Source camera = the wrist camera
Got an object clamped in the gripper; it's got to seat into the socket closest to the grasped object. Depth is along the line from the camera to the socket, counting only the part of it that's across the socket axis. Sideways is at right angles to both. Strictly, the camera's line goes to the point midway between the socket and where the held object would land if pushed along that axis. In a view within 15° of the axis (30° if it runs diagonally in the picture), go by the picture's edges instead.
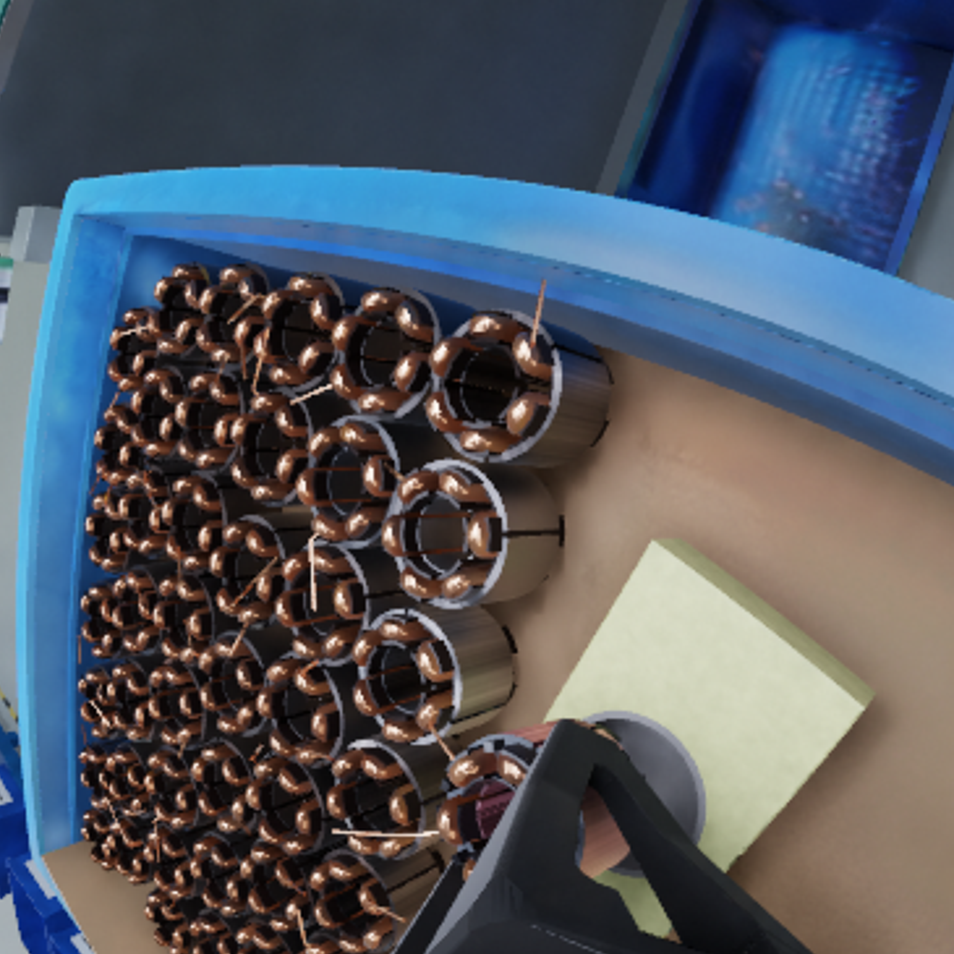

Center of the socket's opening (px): (624, 796)
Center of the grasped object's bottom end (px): (585, 792)
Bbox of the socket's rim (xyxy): [556, 719, 698, 870]
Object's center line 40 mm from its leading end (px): (473, 835)
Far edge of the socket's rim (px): (570, 830)
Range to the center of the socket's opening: 18.5 cm
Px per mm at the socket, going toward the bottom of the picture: 4.1
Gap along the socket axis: 7.2 mm
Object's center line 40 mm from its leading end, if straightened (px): (485, 853)
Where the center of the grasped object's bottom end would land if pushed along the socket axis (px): (599, 783)
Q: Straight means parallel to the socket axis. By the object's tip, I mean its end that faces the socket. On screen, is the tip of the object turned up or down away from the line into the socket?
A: down
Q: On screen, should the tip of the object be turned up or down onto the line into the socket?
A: up
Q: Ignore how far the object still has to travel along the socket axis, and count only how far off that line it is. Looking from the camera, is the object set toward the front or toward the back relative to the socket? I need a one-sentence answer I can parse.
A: It is set toward the back.
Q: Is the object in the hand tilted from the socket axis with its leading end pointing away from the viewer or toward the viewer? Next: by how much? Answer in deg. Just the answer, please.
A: Toward, 1 deg
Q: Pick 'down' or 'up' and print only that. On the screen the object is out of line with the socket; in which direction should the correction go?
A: down
